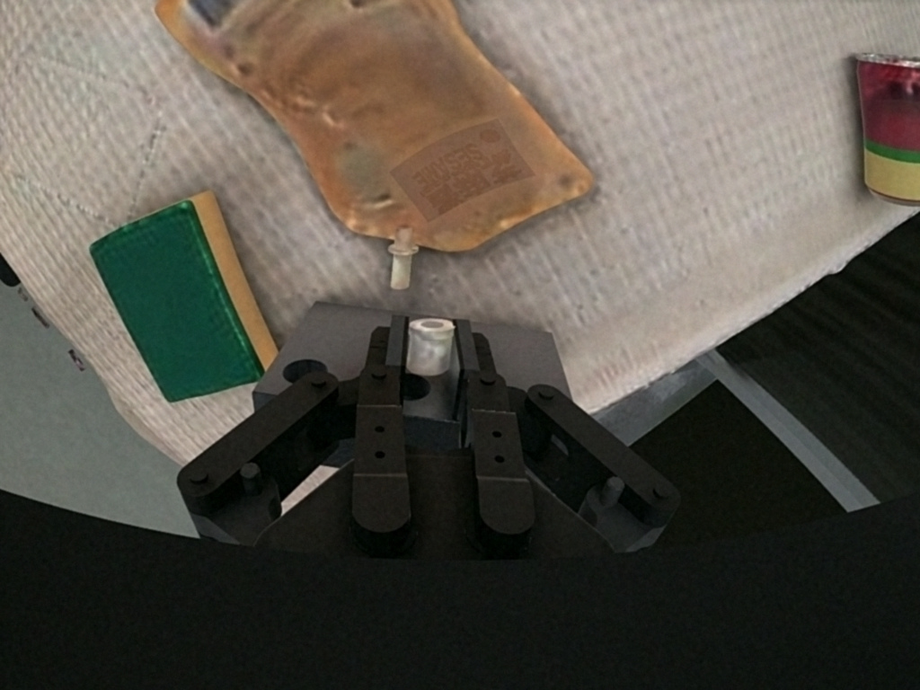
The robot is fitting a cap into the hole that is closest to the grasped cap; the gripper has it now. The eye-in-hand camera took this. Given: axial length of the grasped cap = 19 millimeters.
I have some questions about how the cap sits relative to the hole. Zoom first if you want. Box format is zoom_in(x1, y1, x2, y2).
zoom_in(380, 270, 520, 410)
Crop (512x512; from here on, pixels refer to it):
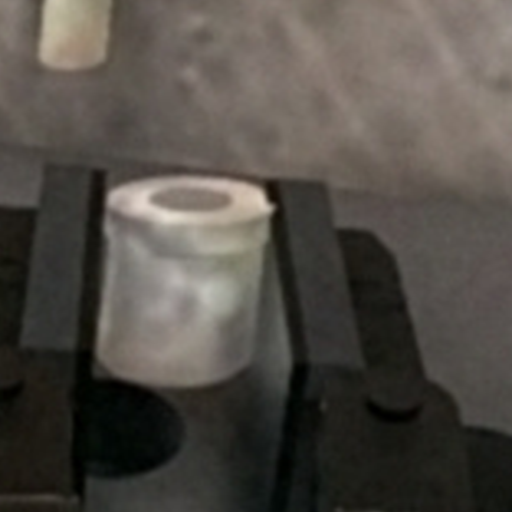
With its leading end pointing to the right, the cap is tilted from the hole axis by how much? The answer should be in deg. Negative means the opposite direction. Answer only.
0
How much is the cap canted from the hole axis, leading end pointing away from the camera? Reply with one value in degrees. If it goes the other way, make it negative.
-12
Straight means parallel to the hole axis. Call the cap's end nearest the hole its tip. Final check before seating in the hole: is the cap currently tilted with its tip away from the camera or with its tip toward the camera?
It is tilted with its tip 12° toward the camera.
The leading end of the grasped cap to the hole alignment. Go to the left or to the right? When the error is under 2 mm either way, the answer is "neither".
Left
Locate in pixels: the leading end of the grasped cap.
[169, 365]
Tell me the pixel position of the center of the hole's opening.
[99, 425]
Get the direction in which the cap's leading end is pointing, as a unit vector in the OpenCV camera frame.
[-0.13, 0.95, 0.29]
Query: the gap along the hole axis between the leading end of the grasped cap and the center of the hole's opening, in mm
6.2
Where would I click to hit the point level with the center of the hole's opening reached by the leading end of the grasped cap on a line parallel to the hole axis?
[163, 414]
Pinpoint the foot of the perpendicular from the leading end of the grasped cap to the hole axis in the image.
[104, 376]
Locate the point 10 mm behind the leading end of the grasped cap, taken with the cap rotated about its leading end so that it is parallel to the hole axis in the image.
[179, 283]
